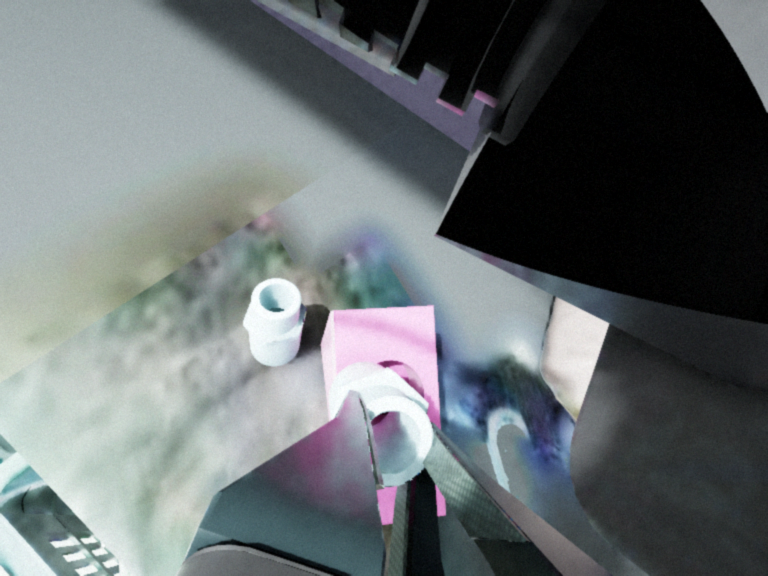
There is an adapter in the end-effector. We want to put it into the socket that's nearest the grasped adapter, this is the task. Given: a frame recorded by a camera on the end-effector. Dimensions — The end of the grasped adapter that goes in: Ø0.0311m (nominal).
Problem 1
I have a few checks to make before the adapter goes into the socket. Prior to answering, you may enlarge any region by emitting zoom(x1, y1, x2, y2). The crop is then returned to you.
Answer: zoom(230, 290, 430, 490)
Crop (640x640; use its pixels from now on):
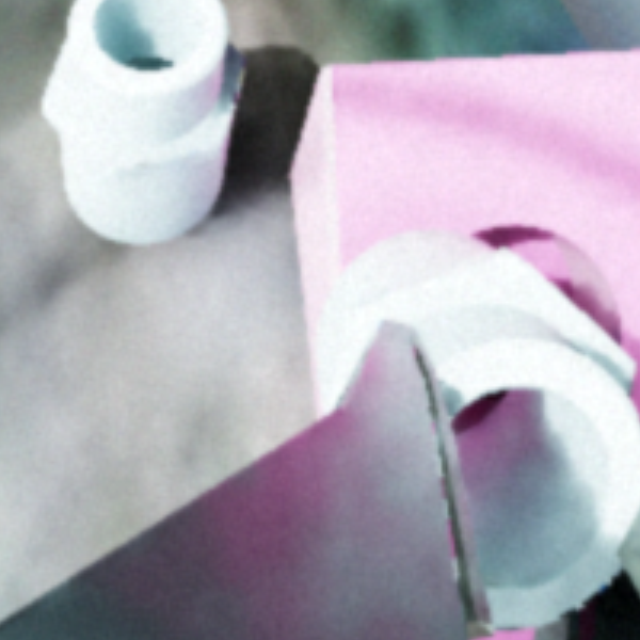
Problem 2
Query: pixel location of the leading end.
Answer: (429, 342)
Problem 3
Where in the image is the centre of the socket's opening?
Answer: (512, 339)
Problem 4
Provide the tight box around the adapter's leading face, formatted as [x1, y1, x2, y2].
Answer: [316, 229, 538, 457]
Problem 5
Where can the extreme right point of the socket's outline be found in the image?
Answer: (622, 335)
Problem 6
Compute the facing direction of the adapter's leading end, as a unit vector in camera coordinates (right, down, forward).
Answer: [-0.18, 0.08, 0.98]
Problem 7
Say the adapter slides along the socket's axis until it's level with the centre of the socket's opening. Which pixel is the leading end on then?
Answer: (427, 339)
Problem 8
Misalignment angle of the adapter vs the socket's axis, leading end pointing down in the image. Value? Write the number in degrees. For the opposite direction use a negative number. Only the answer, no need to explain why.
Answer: 0
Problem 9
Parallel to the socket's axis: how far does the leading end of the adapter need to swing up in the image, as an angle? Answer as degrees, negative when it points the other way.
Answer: 0
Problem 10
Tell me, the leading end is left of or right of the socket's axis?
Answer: left
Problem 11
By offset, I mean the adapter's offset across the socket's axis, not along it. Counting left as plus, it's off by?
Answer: 12.0 mm
